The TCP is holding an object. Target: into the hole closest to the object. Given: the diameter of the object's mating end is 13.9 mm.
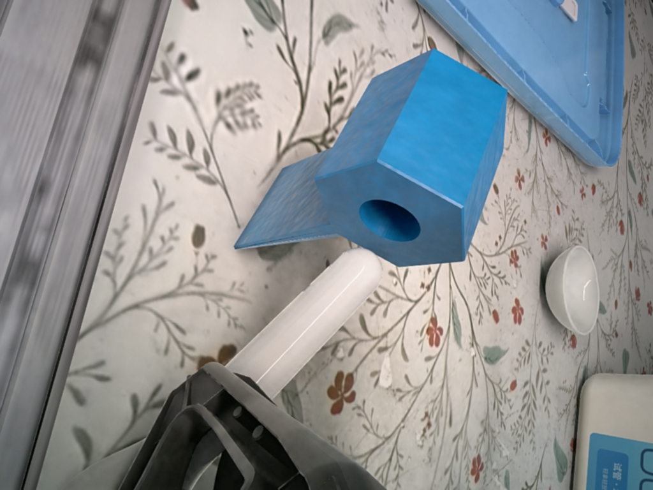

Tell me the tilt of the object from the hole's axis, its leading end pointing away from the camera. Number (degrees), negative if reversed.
-12

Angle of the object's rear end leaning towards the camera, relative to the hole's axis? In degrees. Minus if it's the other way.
-12

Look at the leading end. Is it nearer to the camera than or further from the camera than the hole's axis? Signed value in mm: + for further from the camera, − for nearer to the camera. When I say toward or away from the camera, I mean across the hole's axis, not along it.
8.4

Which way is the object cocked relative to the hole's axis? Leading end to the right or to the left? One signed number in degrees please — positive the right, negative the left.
19

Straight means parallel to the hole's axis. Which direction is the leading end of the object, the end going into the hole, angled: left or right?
right

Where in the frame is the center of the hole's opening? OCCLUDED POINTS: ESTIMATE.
[389, 221]

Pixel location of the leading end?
[375, 255]

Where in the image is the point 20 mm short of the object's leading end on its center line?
[323, 307]

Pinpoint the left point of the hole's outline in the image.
[359, 208]

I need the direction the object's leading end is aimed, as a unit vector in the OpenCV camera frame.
[0.70, -0.68, 0.22]

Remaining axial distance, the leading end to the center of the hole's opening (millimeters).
6.4 mm

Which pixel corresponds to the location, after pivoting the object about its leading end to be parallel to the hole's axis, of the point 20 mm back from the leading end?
[346, 318]

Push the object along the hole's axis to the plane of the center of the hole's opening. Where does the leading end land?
[383, 237]
